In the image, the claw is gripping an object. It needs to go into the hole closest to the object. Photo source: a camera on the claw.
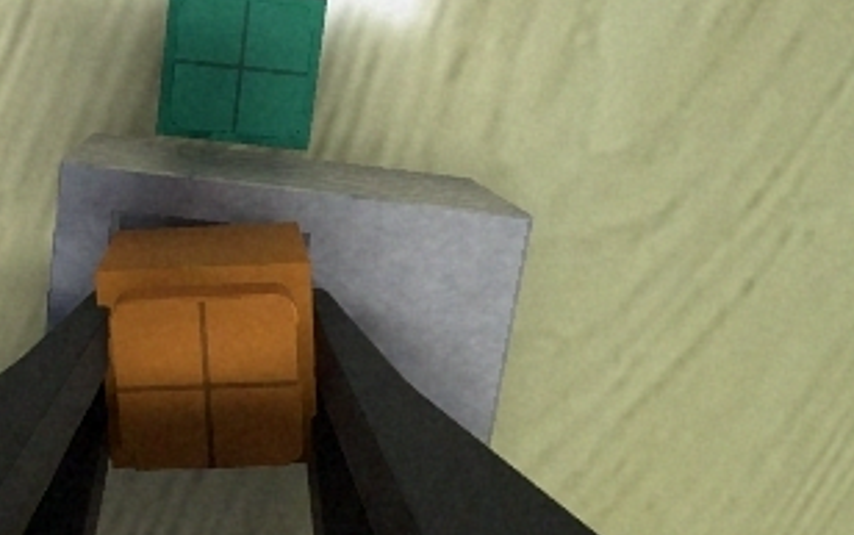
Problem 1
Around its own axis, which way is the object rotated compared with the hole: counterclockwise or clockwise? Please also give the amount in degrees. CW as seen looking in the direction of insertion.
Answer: Counterclockwise, 10°

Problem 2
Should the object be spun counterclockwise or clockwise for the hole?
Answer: Clockwise

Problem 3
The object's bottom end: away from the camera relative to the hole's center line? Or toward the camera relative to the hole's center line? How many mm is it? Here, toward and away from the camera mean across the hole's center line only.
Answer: Toward, 1.6 mm

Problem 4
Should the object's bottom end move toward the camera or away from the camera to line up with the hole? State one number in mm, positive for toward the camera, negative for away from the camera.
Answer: -1.6

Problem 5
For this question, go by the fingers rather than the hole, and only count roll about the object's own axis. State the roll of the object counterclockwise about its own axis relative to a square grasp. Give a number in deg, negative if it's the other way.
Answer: 5

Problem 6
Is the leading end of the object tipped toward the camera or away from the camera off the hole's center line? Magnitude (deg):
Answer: Toward, 2°

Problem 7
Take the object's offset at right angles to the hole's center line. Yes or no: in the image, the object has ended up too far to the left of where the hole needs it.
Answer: No
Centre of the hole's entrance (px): [199, 316]
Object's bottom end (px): [211, 312]
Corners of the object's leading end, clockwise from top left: [115, 230], [298, 221], [304, 392], [130, 399]
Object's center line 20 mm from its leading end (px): [208, 372]
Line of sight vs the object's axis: 25°
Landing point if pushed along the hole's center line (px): [211, 308]
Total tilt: 2°
